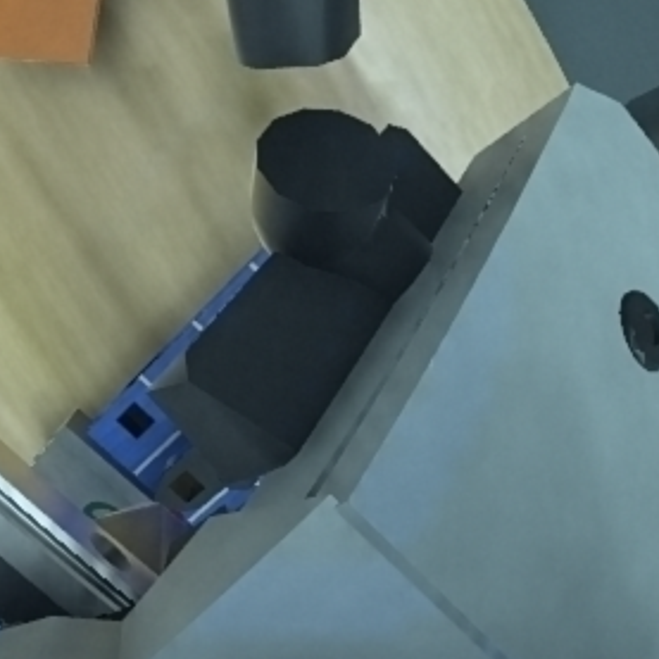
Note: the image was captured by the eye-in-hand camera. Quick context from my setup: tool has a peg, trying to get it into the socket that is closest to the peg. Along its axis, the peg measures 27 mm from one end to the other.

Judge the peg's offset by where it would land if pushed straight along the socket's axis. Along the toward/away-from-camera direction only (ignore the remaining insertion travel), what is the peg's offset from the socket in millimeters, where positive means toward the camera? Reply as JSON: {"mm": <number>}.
{"mm": 2.4}
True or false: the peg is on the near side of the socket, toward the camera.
True
